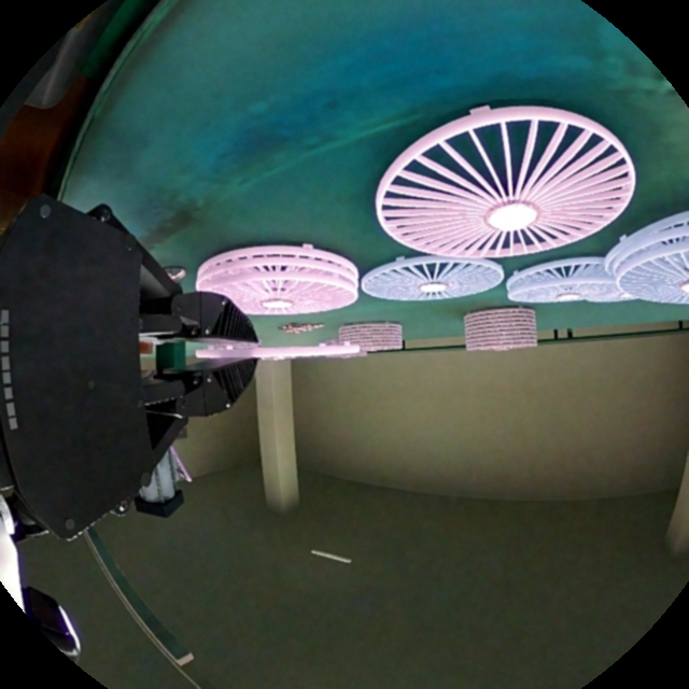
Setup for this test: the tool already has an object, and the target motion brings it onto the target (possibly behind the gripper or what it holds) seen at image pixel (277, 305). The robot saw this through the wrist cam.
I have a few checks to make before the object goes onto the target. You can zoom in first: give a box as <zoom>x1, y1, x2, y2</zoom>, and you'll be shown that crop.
<zoom>130, 220, 370, 460</zoom>
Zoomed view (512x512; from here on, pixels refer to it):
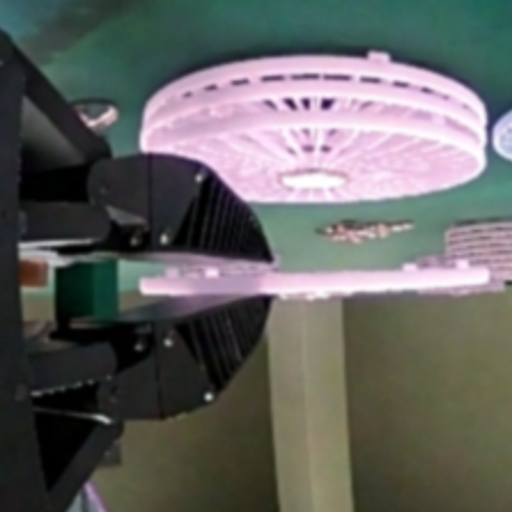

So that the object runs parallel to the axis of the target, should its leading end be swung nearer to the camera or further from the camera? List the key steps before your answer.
If it were straight, the object would be seen about 86° from end-on
It's seen about 89° from end-on
Its back end leans 89 - 86 = 3° further from the camera, so its leading end points nearer to the camera
Answer: Further
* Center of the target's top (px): (313, 183)
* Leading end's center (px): (314, 265)
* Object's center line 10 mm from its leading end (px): (314, 290)
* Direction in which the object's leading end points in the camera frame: [-0.03, -1.00, 0.00]
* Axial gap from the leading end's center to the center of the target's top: 34.0 mm
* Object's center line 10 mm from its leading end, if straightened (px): (314, 290)
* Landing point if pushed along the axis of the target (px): (313, 183)
